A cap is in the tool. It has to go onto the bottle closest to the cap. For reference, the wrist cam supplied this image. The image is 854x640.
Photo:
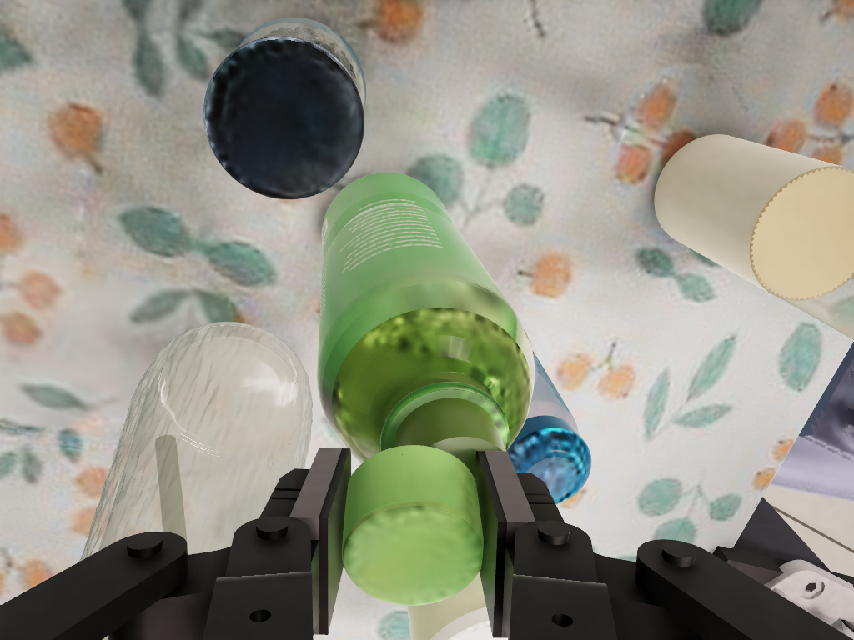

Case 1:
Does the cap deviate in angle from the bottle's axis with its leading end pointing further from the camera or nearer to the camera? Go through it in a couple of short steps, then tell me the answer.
Leading end at (411, 496)
10 mm back along its center line: (412, 530)
If it were straight, that would be at (417, 526)
The difference has a component of 2.7 px further from the camera
At about 3.79 px/mm, that's 2.7 / 3.79 = 0.7 mm
Its back end leans asin(0.7 / 10) = 4° that way, so its leading end points nearer to the camera
Answer: nearer

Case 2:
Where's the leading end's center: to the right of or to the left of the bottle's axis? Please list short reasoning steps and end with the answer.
Leading end at (411, 496), bottle at (458, 486)
Gap along the axis ≈ 1.8 mm
Pushed straight on, it lands at (410, 491)
Its miss has a component of 47.3 px to the left
Scale that way ≈ 4.46 px/mm
Offset = 47.3 / 4.46 = 10.6 mm
Answer: left

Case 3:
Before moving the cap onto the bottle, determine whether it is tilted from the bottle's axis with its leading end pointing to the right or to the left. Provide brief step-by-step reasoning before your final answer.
Leading end at (411, 496)
10 mm back along its center line: (412, 530)
If it were straight, that would be at (417, 526)
The difference has a component of 4.9 px to the left
At about 4.81 px/mm, that's 4.9 / 4.81 = 1.0 mm
Its back end leans asin(1.0 / 10) = 6° that way, so its leading end points to the right
Answer: right

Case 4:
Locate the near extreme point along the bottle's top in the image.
(447, 438)

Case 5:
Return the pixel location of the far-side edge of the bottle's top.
(467, 530)

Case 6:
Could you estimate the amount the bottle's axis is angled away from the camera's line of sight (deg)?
38°

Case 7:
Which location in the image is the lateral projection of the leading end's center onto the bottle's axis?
(459, 491)
